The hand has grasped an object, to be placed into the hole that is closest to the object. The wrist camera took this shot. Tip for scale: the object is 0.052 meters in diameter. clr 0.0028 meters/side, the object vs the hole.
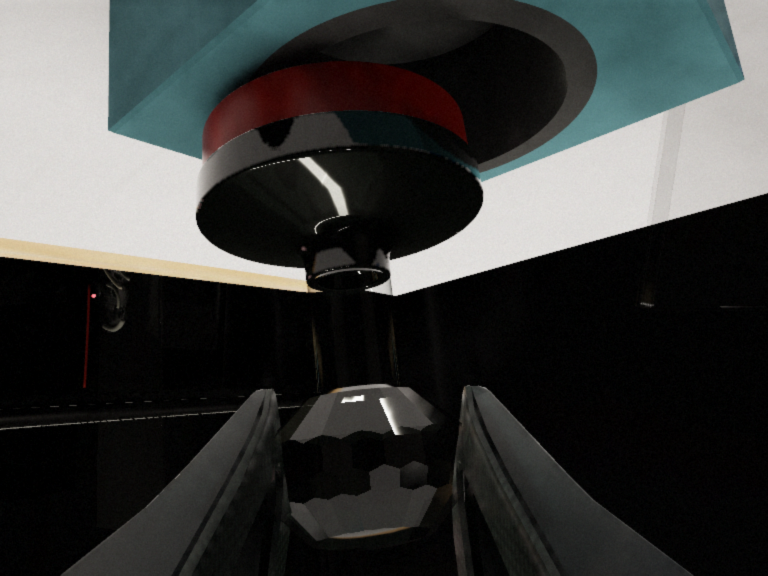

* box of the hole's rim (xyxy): [268, 19, 567, 179]
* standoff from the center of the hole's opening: 4.7 mm
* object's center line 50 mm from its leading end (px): (361, 407)
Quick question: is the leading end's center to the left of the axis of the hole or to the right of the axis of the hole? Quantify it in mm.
left, 16.2 mm
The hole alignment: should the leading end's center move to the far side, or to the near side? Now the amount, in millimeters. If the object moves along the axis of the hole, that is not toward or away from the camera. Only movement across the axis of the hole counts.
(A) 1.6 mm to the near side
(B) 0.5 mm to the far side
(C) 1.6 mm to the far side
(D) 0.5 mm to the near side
C
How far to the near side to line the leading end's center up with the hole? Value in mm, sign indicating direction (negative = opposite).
-1.6
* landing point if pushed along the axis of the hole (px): (334, 124)
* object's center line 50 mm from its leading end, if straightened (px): (358, 409)
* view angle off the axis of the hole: 61°
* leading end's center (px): (336, 146)
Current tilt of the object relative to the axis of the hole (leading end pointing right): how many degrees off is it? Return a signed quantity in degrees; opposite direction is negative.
-1
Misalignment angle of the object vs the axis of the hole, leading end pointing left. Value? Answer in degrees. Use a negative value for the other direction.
1
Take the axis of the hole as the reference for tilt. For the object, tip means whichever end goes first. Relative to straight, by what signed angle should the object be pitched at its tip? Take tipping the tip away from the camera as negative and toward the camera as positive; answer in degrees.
+4°
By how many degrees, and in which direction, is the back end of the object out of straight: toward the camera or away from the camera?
4°, toward the camera
